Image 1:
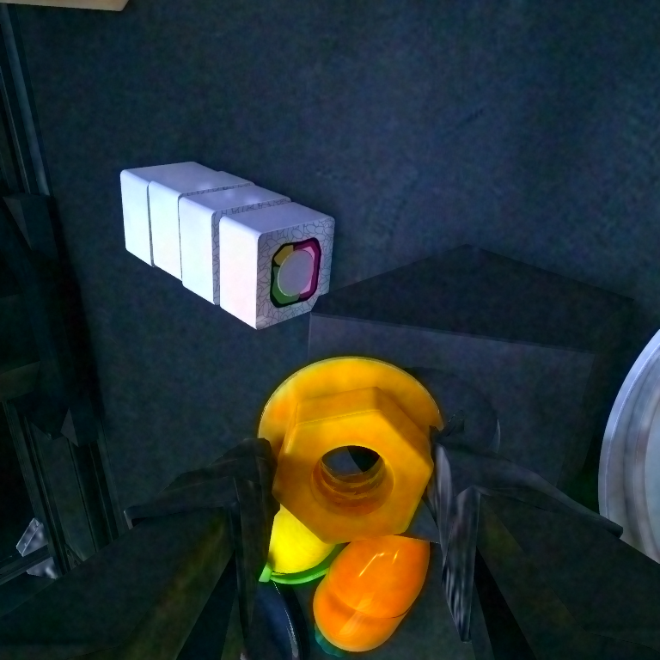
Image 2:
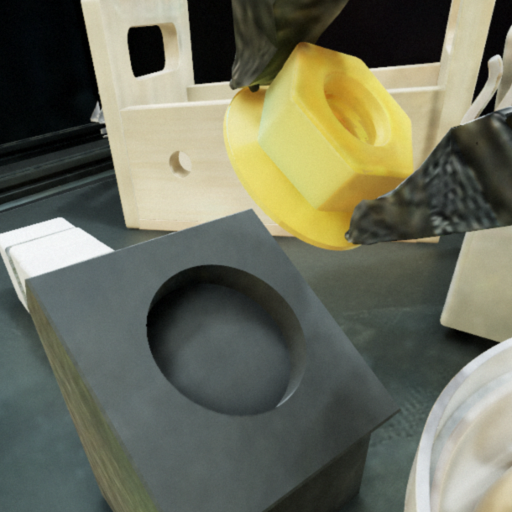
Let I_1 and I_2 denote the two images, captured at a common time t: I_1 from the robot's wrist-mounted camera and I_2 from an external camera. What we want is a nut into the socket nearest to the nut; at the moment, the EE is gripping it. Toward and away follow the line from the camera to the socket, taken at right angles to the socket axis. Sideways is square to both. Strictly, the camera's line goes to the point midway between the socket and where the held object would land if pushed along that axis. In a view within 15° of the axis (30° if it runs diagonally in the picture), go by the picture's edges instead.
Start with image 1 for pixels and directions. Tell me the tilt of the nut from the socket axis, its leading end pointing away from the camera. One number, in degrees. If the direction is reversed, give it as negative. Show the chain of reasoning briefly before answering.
If it were straight, the nut would be seen about 36° from end-on
It's seen about 30° from end-on
Its rear end leans 36 - 30 = 6° nearer to the camera, so its leading end points further from the camera
Answer: 6

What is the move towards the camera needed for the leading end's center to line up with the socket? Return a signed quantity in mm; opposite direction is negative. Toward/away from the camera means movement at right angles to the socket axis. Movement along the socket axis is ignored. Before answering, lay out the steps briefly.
Image 1: leading end at (350, 442), socket at (420, 435)
Image 2: leading end at (307, 166), socket at (230, 334)
Let g be the gap along the axis, d the offset away from image 1's camera, and s the offset to the right in image 1
s ≈ -14.0 mm
In image 1 it looks 2.3 mm out along the axis: 0.56 g + 0.83 d + 0.07 s = 2.3
In image 2 it looks 32.4 mm out along the axis: 0.58 g - 0.75 d - 0.32 s = 32.4
Solving: g = 28.4 mm, d = -15.2 mm
Answer: -15.2
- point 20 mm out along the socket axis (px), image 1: (417, 490)
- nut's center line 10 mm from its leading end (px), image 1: (351, 473)
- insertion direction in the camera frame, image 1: [0.17, -0.40, 0.90]
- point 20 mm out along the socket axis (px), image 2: (270, 280)
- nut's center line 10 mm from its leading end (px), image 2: (347, 122)
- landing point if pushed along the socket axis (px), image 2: (247, 263)
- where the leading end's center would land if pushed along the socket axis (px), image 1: (367, 370)
